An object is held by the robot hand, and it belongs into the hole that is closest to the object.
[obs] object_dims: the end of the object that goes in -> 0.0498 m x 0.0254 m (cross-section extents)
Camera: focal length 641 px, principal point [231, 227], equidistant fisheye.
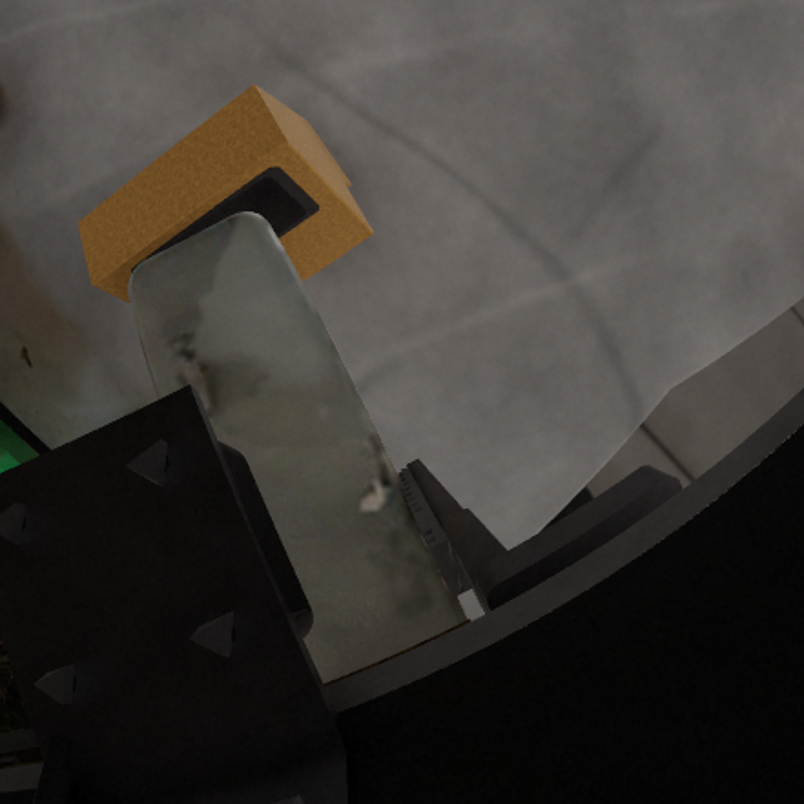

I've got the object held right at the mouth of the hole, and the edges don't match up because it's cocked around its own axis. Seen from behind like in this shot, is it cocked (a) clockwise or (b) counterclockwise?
a
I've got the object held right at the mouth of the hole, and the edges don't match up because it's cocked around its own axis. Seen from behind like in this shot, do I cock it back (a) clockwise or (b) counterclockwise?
b
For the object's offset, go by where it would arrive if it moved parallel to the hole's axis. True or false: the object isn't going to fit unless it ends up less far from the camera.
False
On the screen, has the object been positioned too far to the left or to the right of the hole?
It has been positioned too far to the left.
